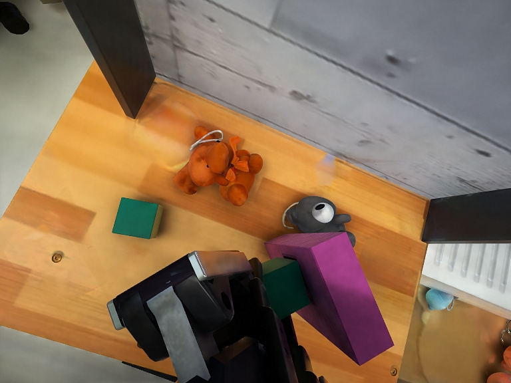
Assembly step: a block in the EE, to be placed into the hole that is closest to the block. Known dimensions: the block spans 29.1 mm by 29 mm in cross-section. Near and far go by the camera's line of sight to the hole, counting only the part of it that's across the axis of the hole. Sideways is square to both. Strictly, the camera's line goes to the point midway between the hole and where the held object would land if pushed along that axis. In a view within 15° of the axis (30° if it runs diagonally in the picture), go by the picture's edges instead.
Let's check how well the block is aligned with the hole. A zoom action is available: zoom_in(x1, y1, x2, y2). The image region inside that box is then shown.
zoom_in(260, 240, 360, 340)
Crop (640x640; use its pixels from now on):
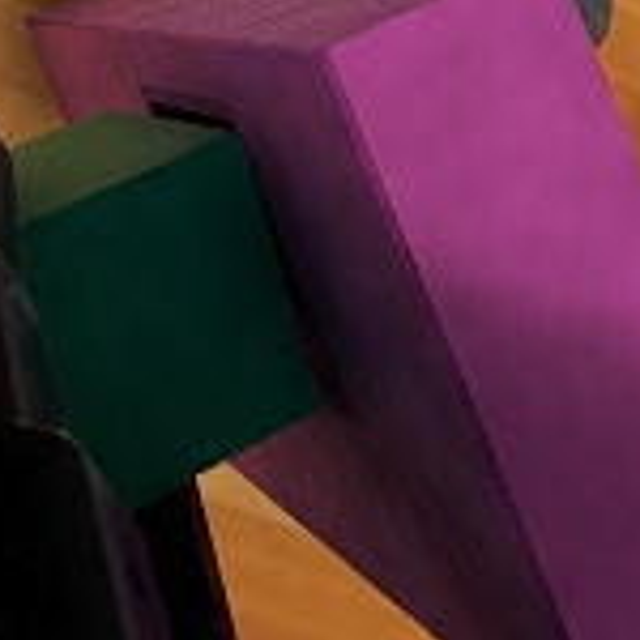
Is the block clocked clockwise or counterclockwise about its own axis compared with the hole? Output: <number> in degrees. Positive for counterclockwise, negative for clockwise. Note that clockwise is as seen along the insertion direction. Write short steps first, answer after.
Across its leading end, its midline runs from (170, 117) to (247, 377)
Matched to the hole, that would run from (164, 117) to (253, 379)
So it's rolled about 5° clockwise
=> -5
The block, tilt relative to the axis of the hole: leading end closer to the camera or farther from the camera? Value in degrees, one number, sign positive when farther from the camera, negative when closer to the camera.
12
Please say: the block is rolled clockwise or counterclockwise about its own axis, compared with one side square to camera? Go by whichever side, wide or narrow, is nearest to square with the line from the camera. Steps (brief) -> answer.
Across its leading end, its midline runs from (170, 117) to (247, 377)
Square to the camera, that would run from (150, 121) to (270, 380)
So it's rolled about 20° clockwise
=> Clockwise
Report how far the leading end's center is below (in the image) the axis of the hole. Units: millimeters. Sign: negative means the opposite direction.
-0.3
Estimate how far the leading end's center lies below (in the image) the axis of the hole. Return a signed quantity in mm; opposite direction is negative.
-0.3
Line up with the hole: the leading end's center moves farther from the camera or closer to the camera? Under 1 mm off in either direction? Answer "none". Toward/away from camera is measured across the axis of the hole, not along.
Farther
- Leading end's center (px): (208, 247)
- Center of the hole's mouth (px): (237, 237)
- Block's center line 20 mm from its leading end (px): (50, 321)
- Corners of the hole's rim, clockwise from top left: (147, 99), (230, 119), (343, 400), (242, 339)
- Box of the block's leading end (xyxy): [108, 106, 325, 410]
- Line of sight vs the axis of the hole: 76°
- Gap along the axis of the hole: 4.7 mm
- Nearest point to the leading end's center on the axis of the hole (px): (199, 254)
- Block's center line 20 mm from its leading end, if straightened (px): (42, 326)
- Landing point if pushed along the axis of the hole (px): (246, 229)
